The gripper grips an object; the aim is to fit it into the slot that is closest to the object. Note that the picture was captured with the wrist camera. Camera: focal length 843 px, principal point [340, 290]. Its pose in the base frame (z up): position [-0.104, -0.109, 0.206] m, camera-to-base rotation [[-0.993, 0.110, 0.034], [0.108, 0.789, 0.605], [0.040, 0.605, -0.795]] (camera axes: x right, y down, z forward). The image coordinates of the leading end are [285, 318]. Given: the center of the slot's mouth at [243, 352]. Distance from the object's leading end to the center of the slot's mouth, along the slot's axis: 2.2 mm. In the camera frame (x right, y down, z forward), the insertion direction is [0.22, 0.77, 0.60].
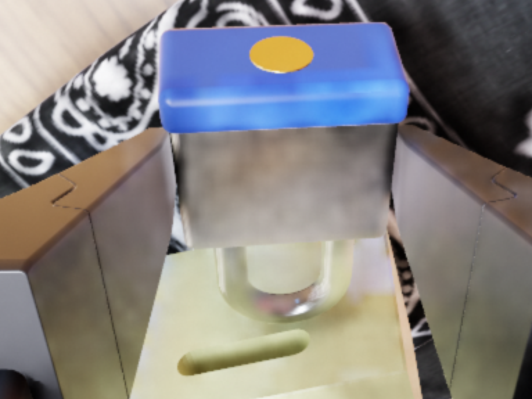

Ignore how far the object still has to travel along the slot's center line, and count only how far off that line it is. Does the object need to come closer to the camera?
Yes.

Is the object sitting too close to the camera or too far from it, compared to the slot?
Too far

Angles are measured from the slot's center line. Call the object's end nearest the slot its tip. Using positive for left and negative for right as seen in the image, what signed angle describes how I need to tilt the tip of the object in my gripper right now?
-11°

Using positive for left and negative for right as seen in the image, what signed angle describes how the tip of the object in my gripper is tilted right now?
11°

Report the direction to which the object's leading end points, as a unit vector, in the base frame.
[0.14, 0.97, -0.19]

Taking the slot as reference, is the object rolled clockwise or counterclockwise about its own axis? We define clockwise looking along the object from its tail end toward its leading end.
Counterclockwise

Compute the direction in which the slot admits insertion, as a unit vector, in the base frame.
[-0.12, 0.99, 0.00]

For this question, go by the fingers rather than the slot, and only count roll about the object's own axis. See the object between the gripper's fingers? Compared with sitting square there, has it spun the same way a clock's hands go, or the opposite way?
It has spun the opposite way to a clock's hands, by 3°.

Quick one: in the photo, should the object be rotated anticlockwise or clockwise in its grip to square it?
It should be rotated clockwise in its grip.

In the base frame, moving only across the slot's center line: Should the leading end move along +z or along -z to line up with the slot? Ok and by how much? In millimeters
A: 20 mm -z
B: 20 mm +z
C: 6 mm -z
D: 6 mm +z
D

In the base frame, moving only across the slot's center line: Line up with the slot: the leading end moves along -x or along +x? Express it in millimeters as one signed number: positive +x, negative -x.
11

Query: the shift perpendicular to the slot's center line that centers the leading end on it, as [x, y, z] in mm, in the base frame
[10.5, 1.2, 6.4]

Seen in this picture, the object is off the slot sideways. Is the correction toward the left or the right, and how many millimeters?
Toward the left, 12 mm

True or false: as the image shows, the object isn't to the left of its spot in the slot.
True

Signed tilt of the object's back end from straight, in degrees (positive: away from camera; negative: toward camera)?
-15°

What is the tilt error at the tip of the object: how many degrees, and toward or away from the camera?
15° away from the camera
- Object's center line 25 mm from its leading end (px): [284, 242]
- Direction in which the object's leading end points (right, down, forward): [-0.04, 0.67, 0.74]
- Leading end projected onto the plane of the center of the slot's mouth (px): [287, 325]
